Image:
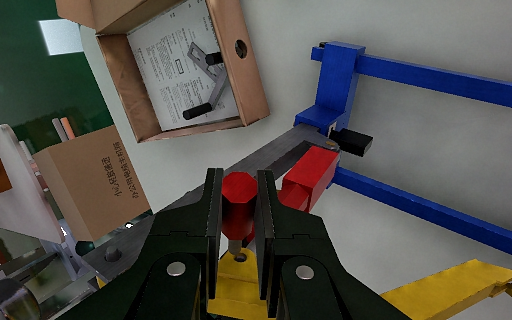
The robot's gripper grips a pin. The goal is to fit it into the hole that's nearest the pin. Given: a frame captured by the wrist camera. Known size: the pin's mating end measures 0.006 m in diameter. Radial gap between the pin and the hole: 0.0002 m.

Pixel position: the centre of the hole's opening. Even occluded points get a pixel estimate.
(240, 256)

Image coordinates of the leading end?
(234, 250)

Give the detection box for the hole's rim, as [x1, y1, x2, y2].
[234, 251, 247, 261]

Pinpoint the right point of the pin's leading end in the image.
(240, 250)

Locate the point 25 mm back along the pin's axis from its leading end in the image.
(236, 227)

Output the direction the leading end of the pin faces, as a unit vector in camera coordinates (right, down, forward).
[-0.08, 0.59, 0.80]

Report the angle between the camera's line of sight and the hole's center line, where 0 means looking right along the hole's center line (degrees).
45

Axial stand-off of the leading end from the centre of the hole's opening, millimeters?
11 mm

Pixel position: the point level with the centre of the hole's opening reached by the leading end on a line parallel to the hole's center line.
(233, 267)

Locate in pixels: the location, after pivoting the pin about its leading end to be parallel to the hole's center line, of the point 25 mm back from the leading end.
(237, 206)

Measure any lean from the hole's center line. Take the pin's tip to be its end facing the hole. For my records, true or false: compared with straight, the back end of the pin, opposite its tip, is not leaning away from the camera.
True

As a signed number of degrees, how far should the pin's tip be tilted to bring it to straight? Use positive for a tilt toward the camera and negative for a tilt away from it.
+25°

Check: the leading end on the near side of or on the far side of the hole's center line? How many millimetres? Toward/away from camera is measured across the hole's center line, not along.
7 mm to the near side

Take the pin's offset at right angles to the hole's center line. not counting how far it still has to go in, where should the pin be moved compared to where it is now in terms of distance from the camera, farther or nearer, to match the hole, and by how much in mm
farther, 7 mm
